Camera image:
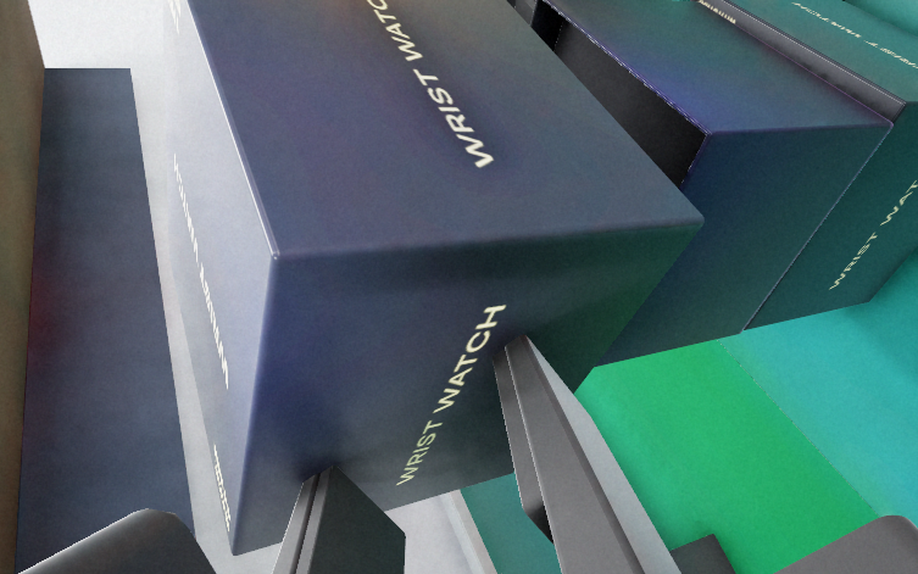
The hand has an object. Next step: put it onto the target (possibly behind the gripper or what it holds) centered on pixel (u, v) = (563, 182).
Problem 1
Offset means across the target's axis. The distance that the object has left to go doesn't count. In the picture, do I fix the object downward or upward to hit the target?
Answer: Fix it upward in the picture.
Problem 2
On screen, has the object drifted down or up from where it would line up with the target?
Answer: Down
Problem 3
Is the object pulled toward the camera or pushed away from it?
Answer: pulled
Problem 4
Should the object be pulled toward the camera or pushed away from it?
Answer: pushed
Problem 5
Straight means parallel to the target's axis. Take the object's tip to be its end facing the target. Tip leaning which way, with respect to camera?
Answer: Away from the camera.
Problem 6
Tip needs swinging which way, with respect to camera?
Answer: Toward the camera.
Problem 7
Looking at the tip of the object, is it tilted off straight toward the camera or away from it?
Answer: Away
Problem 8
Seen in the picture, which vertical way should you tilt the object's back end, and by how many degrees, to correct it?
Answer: Down, 1.9°
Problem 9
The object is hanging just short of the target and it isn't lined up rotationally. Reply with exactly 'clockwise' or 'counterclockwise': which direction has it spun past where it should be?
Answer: clockwise
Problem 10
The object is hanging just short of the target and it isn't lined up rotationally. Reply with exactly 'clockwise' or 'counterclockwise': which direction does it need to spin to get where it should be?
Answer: counterclockwise
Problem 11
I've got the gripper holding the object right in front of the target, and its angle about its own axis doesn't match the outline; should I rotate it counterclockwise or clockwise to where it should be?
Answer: Rotate it 5.0° counterclockwise.
